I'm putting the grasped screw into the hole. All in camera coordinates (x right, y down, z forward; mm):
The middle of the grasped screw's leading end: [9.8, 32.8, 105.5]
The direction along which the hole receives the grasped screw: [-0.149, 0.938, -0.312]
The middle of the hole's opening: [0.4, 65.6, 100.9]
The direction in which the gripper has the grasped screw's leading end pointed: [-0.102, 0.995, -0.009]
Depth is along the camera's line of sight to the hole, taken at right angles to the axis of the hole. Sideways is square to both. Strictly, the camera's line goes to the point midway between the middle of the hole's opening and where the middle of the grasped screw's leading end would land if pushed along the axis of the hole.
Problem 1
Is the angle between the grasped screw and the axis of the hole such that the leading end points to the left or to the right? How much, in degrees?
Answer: right, 1 degree
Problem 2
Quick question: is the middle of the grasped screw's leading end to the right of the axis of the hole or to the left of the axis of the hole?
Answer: right
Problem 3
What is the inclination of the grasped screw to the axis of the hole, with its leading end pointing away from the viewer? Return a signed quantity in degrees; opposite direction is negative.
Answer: 18
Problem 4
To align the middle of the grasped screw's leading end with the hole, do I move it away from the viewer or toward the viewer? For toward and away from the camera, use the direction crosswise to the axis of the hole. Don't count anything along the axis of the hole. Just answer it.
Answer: away
